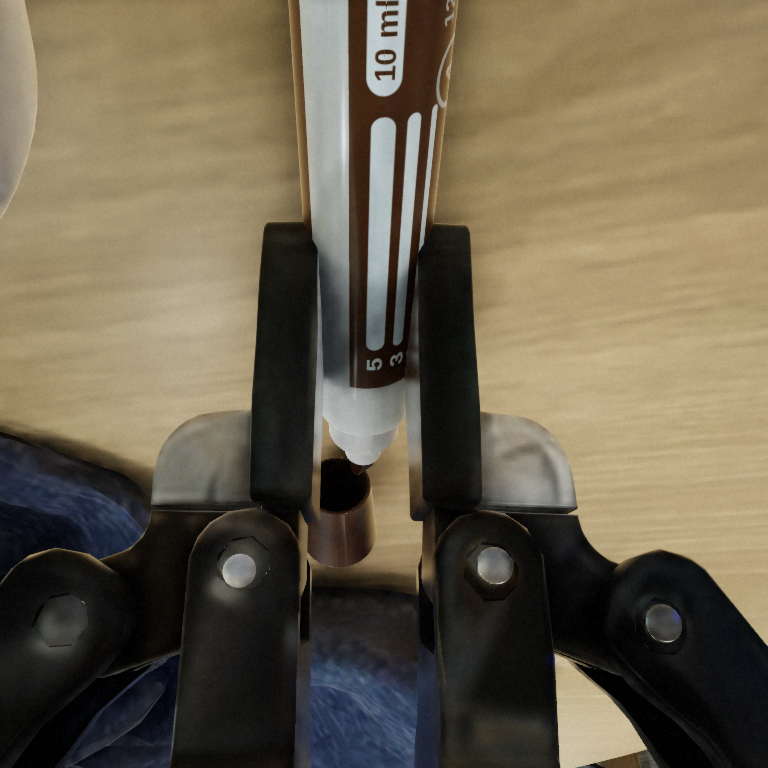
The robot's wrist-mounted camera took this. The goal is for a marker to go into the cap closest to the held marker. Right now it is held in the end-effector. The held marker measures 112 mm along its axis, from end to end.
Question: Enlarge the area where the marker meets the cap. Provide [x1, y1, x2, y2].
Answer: [170, 320, 520, 670]
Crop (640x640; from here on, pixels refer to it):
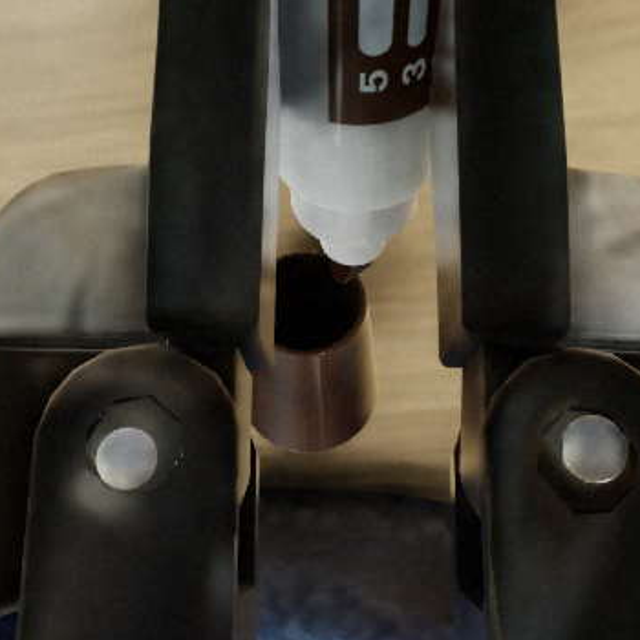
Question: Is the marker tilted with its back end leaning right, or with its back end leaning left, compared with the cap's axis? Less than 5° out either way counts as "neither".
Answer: neither
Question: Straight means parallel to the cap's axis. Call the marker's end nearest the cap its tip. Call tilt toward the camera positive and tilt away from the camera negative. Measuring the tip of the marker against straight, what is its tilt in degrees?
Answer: +3°
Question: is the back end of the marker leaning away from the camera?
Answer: yes
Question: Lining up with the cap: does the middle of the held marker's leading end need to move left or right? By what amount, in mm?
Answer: 5.7 mm left
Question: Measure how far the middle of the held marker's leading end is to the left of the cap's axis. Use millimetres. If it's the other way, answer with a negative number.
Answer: -5.7
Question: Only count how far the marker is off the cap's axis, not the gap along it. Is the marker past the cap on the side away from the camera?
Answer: No
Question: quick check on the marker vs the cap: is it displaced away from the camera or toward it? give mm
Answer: toward the camera, 10.8 mm
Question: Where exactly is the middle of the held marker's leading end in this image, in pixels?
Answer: (355, 274)
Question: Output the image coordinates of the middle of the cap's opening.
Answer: (305, 301)
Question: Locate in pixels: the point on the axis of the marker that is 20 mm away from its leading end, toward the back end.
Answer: (358, 149)
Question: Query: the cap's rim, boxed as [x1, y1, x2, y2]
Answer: [249, 254, 361, 350]
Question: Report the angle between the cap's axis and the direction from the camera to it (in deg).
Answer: 32
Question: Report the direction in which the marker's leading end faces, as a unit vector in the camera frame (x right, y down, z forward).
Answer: [-0.04, 0.68, 0.73]
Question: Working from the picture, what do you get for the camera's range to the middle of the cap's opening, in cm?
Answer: 16.1 cm
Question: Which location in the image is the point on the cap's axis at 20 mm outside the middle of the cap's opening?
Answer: (301, 207)
